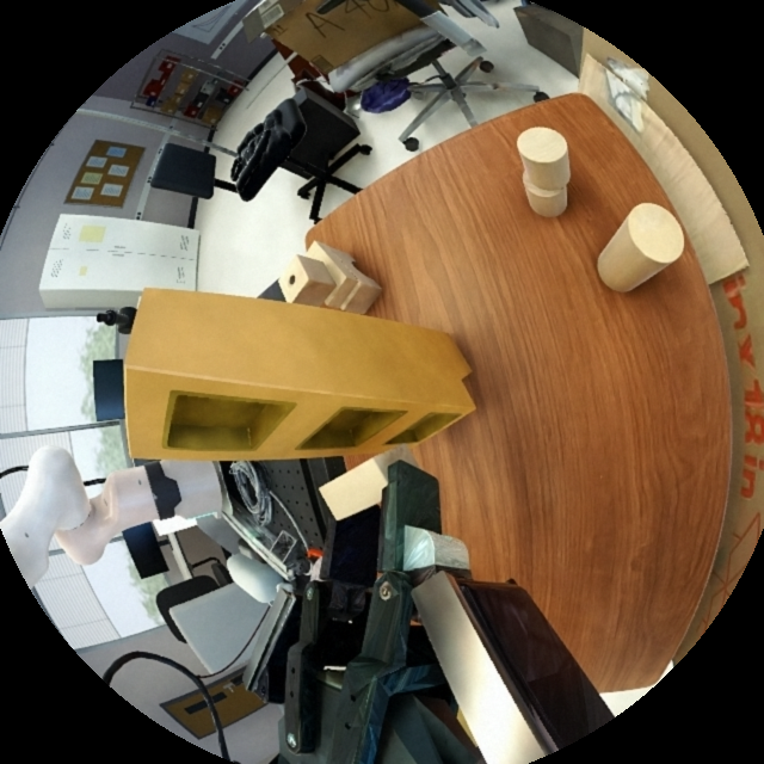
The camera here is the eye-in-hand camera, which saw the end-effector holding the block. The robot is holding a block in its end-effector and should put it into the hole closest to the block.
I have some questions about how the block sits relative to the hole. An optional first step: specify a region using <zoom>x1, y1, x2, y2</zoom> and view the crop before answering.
<zoom>220, 320, 440, 540</zoom>
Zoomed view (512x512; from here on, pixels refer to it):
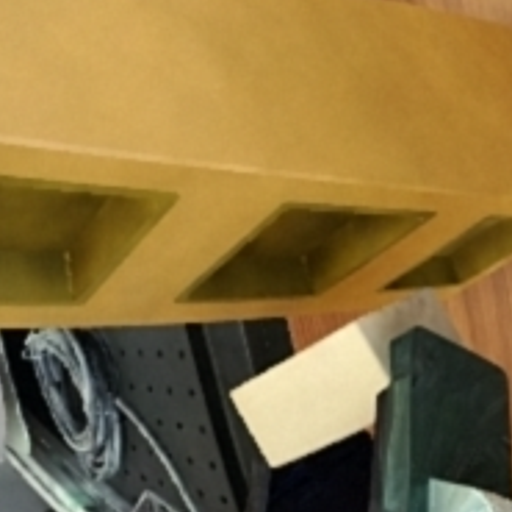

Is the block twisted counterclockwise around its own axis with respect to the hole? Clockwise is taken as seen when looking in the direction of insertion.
no

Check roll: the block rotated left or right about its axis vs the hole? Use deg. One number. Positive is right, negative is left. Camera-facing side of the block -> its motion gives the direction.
10

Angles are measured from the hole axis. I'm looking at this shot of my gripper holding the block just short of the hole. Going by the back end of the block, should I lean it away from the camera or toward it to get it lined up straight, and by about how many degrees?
Toward the camera, 10°

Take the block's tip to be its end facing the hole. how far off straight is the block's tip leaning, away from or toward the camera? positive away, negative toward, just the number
-10°

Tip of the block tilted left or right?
Left

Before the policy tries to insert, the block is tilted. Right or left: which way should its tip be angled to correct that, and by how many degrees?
Right, 9 degrees

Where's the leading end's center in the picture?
(331, 338)

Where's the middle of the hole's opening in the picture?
(304, 259)

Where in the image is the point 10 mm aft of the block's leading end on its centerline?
(360, 389)

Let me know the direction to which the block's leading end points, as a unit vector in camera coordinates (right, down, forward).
[-0.49, -0.83, 0.26]

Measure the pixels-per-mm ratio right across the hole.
5.6

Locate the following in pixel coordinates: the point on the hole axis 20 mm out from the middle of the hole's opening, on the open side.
(341, 365)

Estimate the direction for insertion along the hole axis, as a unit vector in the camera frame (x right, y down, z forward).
[-0.34, -0.83, 0.44]

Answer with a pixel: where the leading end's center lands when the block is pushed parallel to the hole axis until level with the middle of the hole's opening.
(304, 260)

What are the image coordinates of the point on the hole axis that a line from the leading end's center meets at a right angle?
(331, 338)
